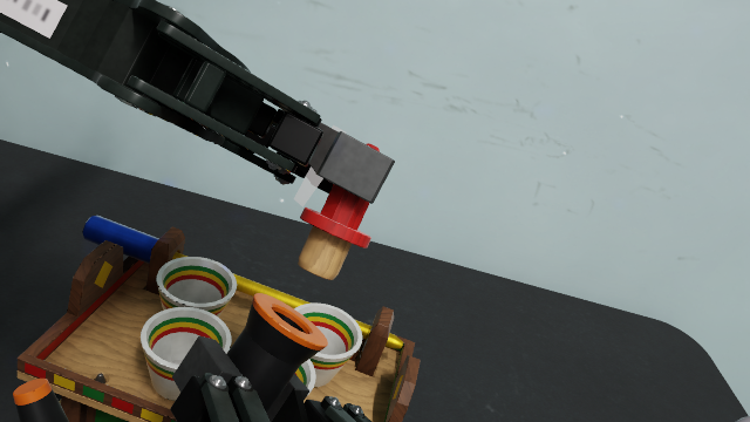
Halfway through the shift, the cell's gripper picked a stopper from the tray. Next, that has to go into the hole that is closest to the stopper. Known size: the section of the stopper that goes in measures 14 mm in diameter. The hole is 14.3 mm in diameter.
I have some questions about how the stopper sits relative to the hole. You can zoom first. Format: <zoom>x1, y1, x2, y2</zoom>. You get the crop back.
<zoom>260, 130, 470, 340</zoom>
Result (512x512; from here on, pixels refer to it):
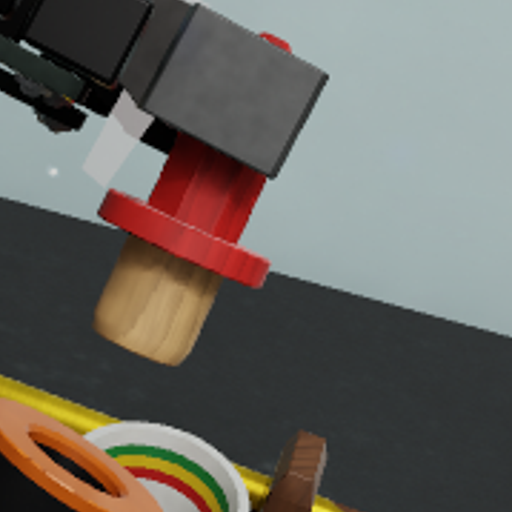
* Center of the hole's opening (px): (77, 460)
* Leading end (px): (134, 347)
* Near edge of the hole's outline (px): (69, 472)
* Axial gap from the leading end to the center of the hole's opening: 15.0 mm
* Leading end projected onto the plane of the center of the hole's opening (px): (70, 439)
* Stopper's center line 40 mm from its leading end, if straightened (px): (306, 101)
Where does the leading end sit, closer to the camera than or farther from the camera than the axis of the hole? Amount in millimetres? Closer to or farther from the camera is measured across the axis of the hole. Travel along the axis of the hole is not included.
Farther, 7.9 mm
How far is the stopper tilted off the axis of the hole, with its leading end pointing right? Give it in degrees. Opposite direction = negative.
10
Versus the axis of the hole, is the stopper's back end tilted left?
Yes
